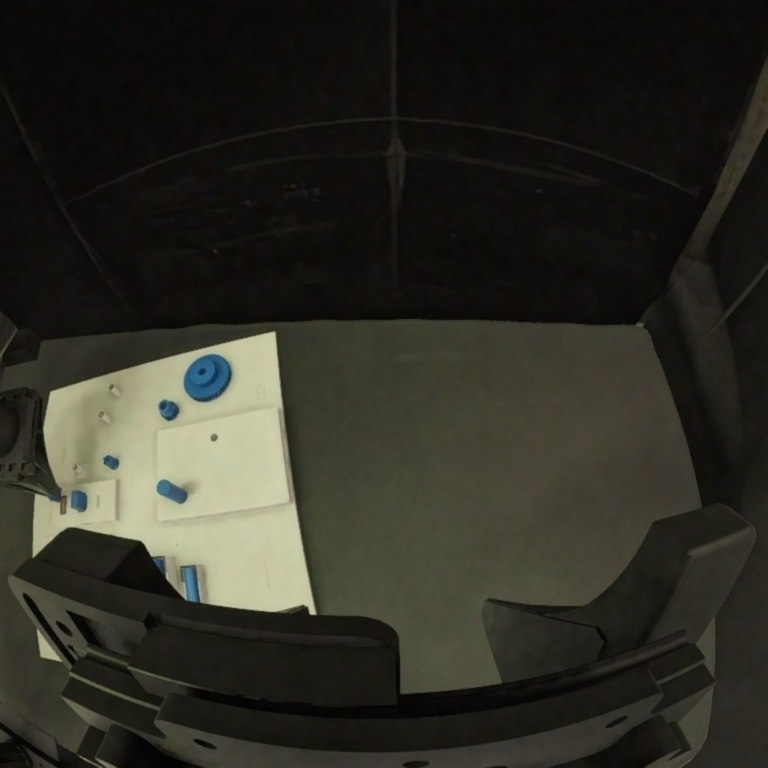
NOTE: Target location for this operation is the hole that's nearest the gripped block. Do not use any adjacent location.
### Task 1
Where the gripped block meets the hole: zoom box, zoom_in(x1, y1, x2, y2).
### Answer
zoom_in(0, 450, 100, 550)
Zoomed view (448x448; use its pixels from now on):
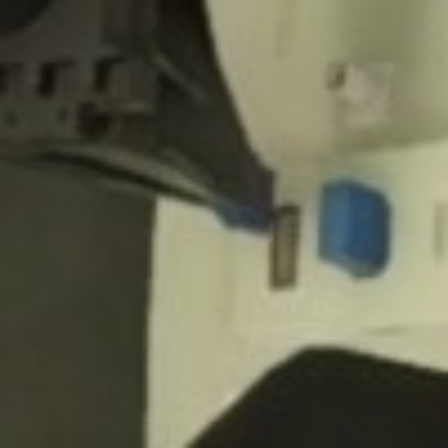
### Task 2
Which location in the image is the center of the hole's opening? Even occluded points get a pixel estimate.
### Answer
[284, 246]
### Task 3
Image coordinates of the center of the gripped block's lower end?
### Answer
[264, 203]
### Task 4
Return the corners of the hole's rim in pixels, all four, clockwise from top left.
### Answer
[277, 214], [294, 212], [291, 279], [274, 281]
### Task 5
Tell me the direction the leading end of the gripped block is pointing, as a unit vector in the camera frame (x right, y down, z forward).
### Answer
[-0.13, 0.53, 0.84]
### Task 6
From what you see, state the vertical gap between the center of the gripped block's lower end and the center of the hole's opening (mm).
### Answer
9 mm
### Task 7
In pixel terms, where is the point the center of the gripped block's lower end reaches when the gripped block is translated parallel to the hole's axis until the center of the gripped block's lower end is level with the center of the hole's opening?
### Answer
[286, 213]
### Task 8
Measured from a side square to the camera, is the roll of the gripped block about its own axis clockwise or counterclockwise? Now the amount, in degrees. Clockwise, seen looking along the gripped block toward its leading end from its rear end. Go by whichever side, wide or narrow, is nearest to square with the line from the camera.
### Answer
counterclockwise, 21 degrees
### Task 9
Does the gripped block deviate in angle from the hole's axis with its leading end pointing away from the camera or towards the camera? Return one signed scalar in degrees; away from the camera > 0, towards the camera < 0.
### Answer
8
